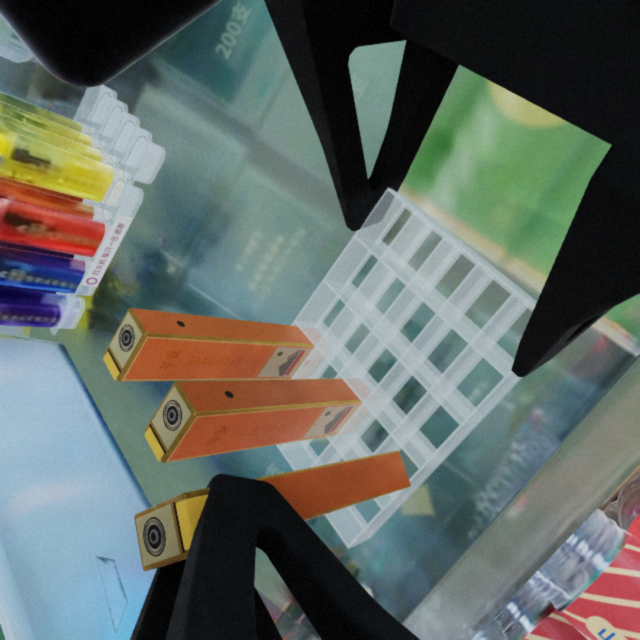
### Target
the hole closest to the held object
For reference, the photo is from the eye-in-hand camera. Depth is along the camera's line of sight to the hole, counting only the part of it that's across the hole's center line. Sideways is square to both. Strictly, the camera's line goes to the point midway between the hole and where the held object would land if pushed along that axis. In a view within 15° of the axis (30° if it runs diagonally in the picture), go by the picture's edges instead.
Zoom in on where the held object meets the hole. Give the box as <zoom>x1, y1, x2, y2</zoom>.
<zoom>230, 360, 470, 600</zoom>
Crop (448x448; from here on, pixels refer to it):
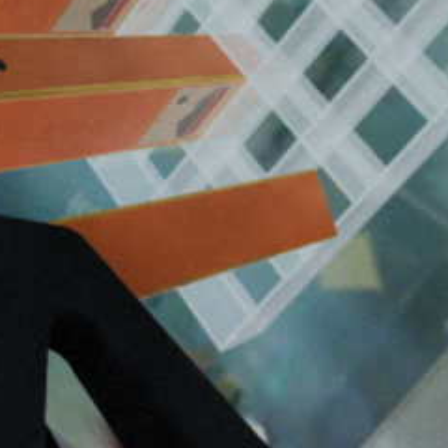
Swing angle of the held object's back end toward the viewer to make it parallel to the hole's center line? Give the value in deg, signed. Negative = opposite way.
1
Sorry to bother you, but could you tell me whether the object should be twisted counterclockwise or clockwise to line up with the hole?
Counterclockwise
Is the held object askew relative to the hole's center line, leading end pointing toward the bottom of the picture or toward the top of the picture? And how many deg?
down, 1°
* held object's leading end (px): x=285, y=215
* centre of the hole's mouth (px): x=292, y=209
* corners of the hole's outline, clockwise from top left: x=300, y=142, x=352, y=203, x=284, y=275, x=237, y=214
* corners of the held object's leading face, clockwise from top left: x=235, y=197, x=316, y=167, x=340, y=235, x=256, y=263
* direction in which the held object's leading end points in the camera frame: [0.62, 0.09, 0.78]
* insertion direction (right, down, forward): [0.60, 0.08, 0.79]
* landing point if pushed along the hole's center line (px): x=292, y=213
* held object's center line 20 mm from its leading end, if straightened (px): x=218, y=236
